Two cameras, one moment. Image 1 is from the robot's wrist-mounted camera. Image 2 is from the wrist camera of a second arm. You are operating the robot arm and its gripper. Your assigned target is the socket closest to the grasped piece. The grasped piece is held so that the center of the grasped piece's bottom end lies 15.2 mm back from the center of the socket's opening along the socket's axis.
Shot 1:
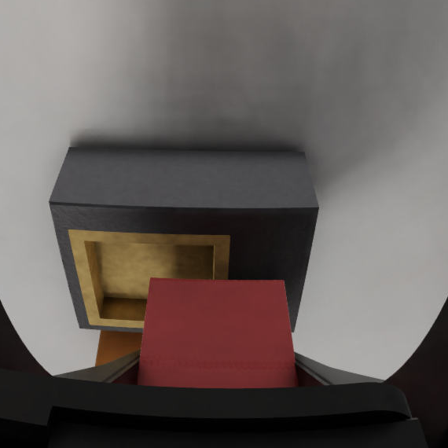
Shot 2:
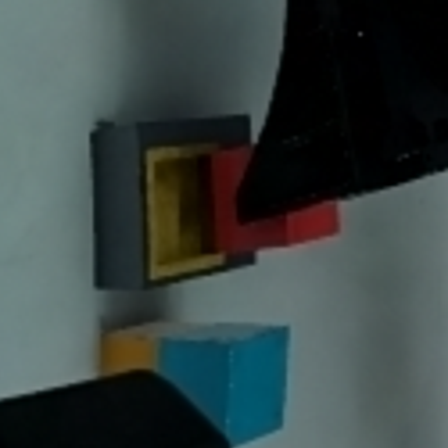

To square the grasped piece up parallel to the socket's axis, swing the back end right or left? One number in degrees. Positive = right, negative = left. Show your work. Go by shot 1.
Leading end at (215, 320)
20 mm back along its center line: (216, 371)
If it were straight, that would be at (217, 372)
The difference has a component of 1.3 px left
At about 3.41 px/mm, that's 1.3 / 3.41 = 0.4 mm
Its back end leans asin(0.4 / 20) = 1° that way, so its leading end points right
Answer: 1
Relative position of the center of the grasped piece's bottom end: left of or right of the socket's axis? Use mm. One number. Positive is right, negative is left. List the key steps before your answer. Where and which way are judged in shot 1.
Leading end at (215, 320), socket at (152, 286)
Gap along the axis ≈ 15.2 mm
Pushed straight in, it lands at (215, 285)
Its miss has a component of 62.7 px right
Scale that way ≈ 2.94 px/mm
Offset = 62.7 / 2.94 = 21.3 mm
Answer: 21.3
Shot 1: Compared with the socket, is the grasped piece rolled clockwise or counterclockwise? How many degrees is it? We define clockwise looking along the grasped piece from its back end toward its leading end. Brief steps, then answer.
Across its leading end, its midline runs from (153, 318) to (277, 320)
Matched to the socket, that would run from (153, 318) to (277, 320)
So it's rolled about 0°
Answer: 0°
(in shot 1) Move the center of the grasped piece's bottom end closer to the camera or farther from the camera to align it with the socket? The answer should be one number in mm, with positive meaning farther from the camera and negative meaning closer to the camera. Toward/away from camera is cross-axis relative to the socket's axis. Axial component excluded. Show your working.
Shot 1: leading end at (215, 320), socket at (152, 286)
Shot 2: leading end at (242, 199), socket at (187, 208)
Let g be the gap along the axis, d the offset away from shot 1's camera, and s the offset to the right in shot 1
s ≈ 21.3 mm
In shot 1 it looks 9.4 mm out along the axis: 0.77 g + 0.64 d - 0.05 s = 9.4
In shot 2 it looks -2.0 mm across the axis (down is positive): 1.0 d - 0.01 s = -2.0
Solving: g = 15.1 mm, d = -1.8 mm
Answer: 1.8
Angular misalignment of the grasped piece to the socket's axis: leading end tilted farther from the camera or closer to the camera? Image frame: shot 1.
farther
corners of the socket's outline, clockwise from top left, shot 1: (83, 240), (214, 245), (212, 322), (100, 318)
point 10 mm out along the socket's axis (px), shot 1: (150, 308)
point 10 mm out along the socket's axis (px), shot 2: (203, 207)
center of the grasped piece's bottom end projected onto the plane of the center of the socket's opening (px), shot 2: (216, 201)
